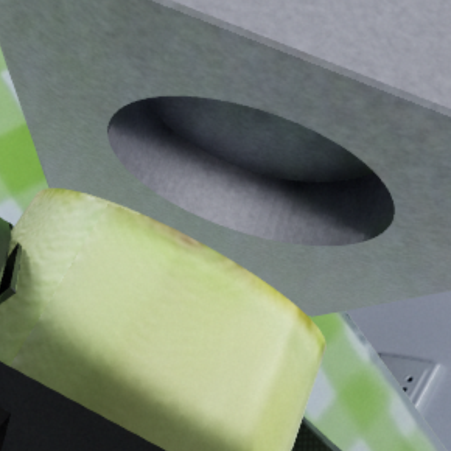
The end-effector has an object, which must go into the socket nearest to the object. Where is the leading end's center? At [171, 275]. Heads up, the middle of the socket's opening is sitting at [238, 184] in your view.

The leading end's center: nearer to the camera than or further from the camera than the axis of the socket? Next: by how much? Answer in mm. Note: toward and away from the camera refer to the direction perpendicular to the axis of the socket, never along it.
nearer, 4.2 mm
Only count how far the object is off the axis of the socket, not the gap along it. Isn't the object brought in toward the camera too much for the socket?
Yes
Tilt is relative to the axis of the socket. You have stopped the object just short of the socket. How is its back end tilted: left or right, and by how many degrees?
Left, 6°
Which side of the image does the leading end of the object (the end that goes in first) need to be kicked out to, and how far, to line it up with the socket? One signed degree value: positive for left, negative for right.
6°
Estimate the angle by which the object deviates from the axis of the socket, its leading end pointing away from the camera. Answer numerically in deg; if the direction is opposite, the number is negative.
+1
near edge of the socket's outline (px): [270, 112]
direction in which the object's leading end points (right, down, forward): [0.46, -0.80, 0.39]
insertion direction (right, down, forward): [0.36, -0.85, 0.39]
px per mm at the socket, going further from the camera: 1.3
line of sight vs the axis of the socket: 67 degrees
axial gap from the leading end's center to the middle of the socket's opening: 33.5 mm
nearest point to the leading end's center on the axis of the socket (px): [202, 290]
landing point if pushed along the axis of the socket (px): [211, 168]
